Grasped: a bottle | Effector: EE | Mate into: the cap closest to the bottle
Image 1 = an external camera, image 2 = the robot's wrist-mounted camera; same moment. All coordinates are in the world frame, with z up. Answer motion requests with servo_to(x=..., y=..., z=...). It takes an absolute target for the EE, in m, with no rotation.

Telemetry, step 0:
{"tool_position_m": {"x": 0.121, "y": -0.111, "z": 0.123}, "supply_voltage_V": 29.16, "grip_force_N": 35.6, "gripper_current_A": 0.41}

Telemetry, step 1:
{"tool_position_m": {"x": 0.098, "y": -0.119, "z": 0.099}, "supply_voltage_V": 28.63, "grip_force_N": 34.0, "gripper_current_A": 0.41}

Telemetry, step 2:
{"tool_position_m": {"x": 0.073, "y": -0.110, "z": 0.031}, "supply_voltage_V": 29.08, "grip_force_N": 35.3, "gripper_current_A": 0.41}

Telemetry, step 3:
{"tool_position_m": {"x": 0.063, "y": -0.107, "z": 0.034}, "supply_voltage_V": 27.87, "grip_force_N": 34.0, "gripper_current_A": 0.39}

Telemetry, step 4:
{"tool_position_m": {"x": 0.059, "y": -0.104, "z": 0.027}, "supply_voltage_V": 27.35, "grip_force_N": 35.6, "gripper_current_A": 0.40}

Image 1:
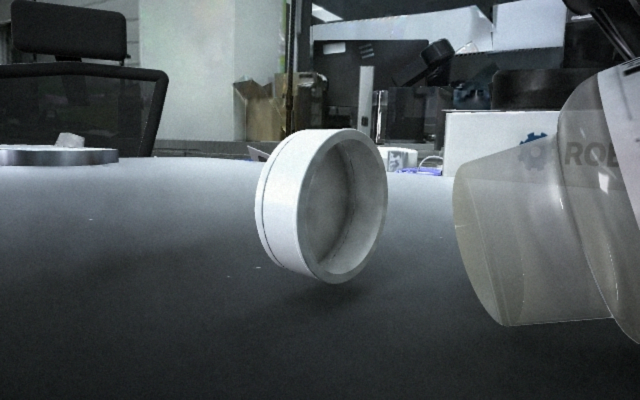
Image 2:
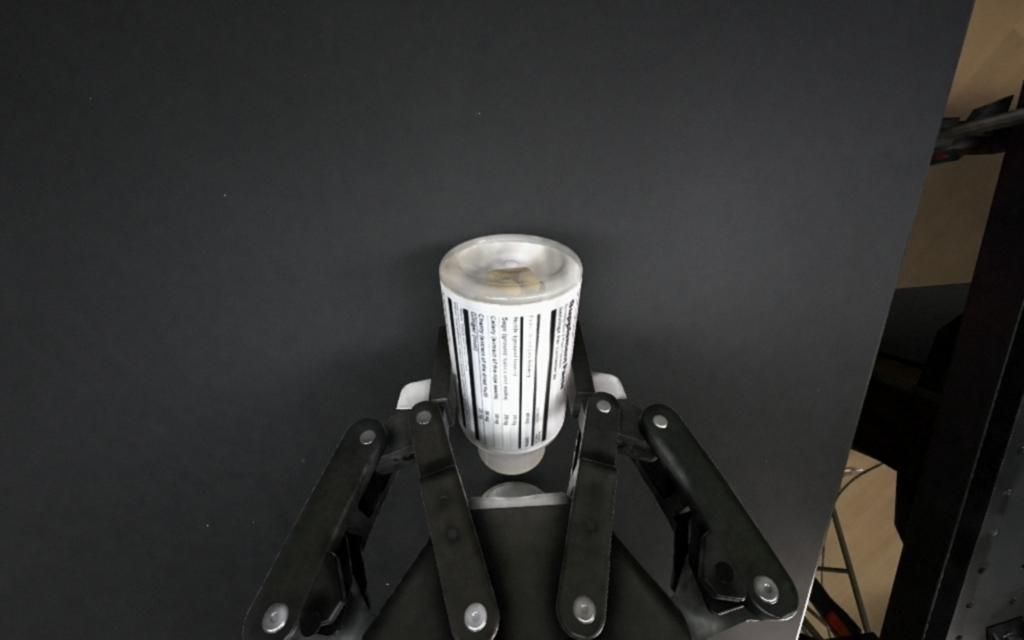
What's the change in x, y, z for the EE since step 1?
{"x": -0.039, "y": 0.015, "z": -0.072}
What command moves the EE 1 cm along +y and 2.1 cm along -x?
servo_to(x=0.038, y=-0.094, z=0.027)
